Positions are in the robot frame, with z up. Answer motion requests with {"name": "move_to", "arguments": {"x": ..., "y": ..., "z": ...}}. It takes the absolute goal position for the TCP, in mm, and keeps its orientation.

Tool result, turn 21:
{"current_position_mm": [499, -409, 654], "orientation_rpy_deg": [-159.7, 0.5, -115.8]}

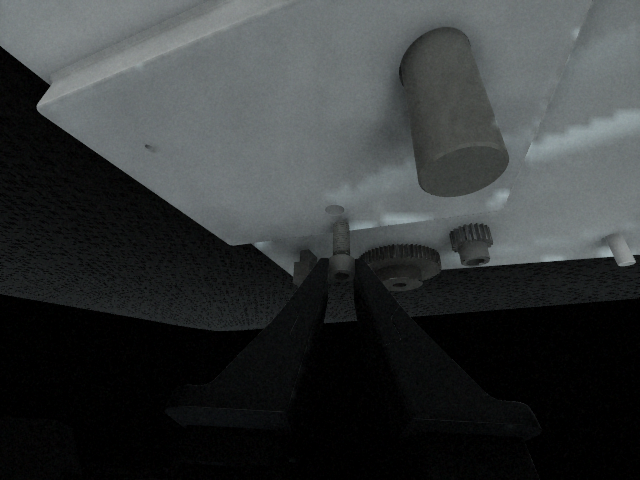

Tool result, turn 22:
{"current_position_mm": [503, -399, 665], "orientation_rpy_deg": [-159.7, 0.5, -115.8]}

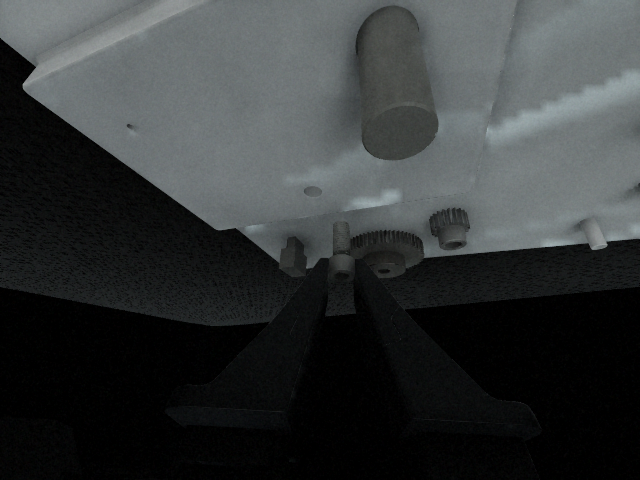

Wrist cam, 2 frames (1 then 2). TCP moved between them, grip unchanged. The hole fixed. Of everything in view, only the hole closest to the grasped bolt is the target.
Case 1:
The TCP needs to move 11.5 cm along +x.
{"name": "move_to", "arguments": {"x": 618, "y": -399, "z": 665}}

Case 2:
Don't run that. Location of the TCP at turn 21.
[499, -409, 654]
